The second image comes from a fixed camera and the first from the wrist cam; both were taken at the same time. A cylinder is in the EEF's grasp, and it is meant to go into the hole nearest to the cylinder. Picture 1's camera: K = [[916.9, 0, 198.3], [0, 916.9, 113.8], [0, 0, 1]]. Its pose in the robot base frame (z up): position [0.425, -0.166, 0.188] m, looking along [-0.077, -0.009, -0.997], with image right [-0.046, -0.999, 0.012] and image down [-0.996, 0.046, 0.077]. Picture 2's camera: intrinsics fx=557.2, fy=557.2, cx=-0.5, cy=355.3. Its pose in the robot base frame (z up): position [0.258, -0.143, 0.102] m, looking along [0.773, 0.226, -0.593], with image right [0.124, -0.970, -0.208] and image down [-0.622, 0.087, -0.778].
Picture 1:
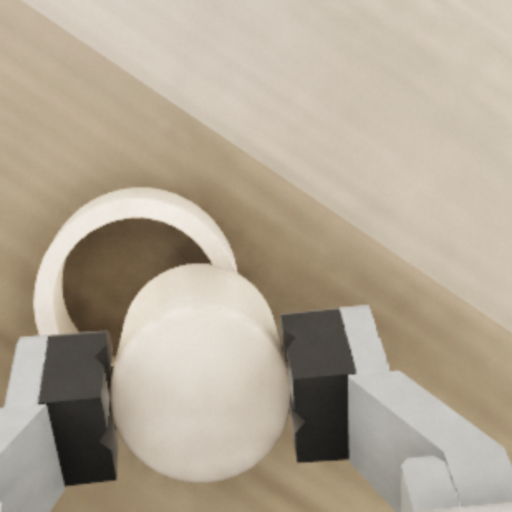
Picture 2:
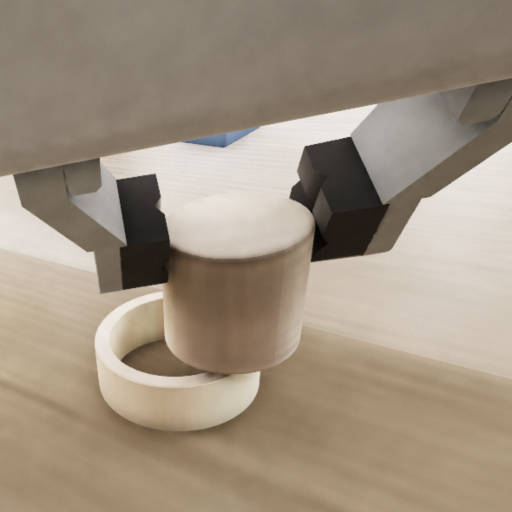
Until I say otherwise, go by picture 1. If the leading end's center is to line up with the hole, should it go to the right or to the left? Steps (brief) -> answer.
Leading end at (199, 337), hole at (137, 302)
Gap along the axis ≈ 3.0 mm
Pushed straight in, it lands at (199, 332)
Its miss has a component of 63.9 px to the right
Scale that way ≈ 5.17 px/mm
Offset = 63.9 / 5.17 = 12.4 mm
=> left
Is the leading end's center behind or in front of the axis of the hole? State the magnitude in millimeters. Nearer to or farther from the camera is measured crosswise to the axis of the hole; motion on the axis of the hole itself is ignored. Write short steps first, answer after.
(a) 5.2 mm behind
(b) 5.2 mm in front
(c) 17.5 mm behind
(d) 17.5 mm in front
Picture 1: leading end at (199, 337), hole at (137, 302)
Picture 2: leading end at (229, 335), hole at (174, 333)
Let g be the gap along the axis, d the offset away from picture 1's camera, and s the offset to the right in picture 1
s ≈ 12.4 mm
In picture 1 it looks 4.3 mm out along the axis: 0.28 g + 0.95 d - 0.12 s = 4.3
In picture 2 it looks -0.8 mm out along the axis: 0.8 g - 0.6 d - 0.01 s = -0.8
Solving: g = 3.1 mm, d = 5.2 mm
=> a
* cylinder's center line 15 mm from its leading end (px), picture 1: (200, 365)
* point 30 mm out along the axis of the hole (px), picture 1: (126, 355)
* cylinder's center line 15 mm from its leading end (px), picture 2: (231, 280)
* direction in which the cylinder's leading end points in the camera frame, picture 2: [0.21, 0.77, 0.60]
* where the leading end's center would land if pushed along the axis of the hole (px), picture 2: (229, 345)
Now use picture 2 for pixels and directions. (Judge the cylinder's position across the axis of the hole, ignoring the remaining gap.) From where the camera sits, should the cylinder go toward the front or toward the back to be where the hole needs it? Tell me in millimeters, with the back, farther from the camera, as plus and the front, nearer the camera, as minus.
+4.7 mm
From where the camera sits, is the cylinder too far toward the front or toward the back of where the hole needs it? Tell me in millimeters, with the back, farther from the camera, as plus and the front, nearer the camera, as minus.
-4.7 mm
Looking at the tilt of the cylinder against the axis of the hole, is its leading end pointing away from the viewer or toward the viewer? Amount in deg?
0°
